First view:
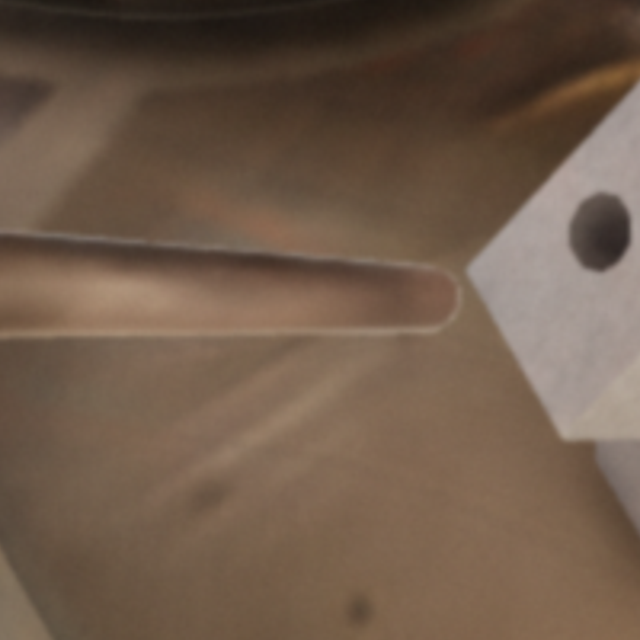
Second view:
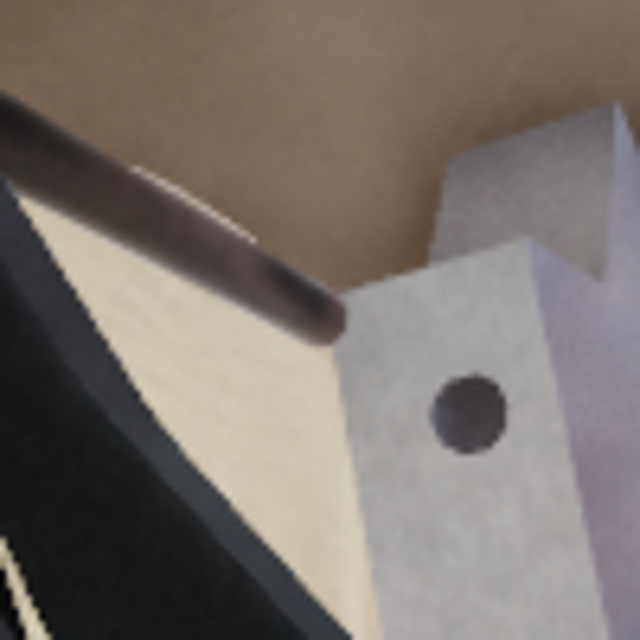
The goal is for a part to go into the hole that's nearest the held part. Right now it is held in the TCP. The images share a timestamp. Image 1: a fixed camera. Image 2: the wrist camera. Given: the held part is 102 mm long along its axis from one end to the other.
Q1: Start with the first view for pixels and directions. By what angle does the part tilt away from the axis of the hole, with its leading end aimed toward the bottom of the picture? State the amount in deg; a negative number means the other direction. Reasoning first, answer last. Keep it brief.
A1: Leading end at [451, 298]
20 mm back along its center line: [211, 299]
If it were straight, that would be at [219, 265]
The difference has a component of 34.4 px toward the bottom of the picture
At about 16.93 px/mm, that's 34.4 / 16.93 = 2.0 mm
Its back end leans asin(2.0 / 20) = 6° that way, so its leading end points toward the top of the picture
Answer: -6
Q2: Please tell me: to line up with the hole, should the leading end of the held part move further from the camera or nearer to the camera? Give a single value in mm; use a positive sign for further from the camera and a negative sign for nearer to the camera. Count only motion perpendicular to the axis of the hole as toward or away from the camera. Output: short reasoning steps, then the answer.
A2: The first view: leading end at [451, 298], hole at [599, 232]
The second view: leading end at [333, 325], hole at [469, 414]
Let g be the gap along the axis, d the offset away from the first view's camera, and s the offset downward in the first view
s ≈ 7.6 mm
In the first view it looks 9.6 mm out along the axis: 0.61 g + 0.79 d - 0.05 s = 9.6
In the second view it looks -2.1 mm across the axis (down is positive): -0.97 d - 0.26 s = -2.1
Solving: g = 16.2 mm, d = 0.1 mm
Answer: -0.1
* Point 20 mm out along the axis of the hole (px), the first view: [439, 191]
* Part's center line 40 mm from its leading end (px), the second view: [63, 185]
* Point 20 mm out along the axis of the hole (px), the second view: [378, 373]
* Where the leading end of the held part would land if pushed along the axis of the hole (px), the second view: [407, 360]
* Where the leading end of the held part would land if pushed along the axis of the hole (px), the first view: [580, 316]
